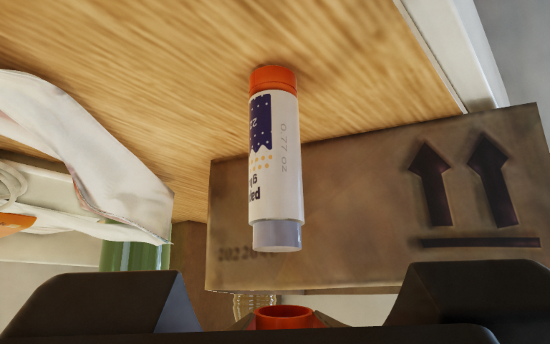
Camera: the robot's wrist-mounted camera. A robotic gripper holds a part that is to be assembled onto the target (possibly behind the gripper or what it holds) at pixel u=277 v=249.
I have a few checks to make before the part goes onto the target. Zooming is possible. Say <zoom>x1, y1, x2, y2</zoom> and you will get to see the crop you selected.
<zoom>210, 224, 330, 344</zoom>
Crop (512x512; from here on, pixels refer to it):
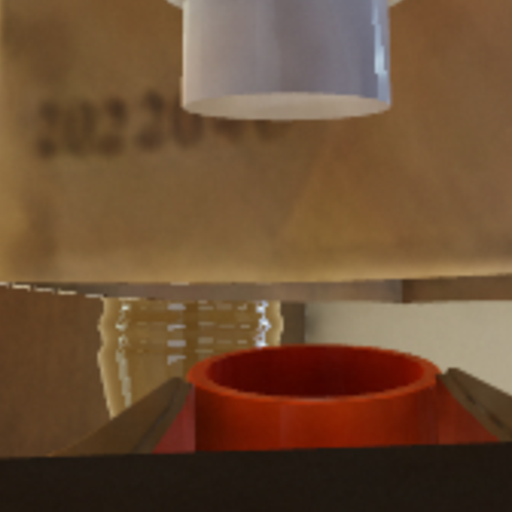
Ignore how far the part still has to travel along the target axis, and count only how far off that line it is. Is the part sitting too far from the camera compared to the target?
Yes
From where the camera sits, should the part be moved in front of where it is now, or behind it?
in front
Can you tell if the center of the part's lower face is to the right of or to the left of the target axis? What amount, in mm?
Right, 2.7 mm
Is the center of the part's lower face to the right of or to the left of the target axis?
Right
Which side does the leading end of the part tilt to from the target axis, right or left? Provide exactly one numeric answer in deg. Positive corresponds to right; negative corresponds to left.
0
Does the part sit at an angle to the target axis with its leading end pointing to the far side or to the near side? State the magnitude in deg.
Near side, 10°
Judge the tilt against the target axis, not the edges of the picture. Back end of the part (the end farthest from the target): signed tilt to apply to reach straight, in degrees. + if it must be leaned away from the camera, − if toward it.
-10°
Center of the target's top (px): (286, 107)
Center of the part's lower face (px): (314, 370)
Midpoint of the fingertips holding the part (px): (302, 409)
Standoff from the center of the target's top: 25.8 mm
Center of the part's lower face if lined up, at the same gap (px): (288, 374)
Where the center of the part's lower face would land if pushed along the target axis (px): (311, 119)
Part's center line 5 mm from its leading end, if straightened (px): (315, 422)
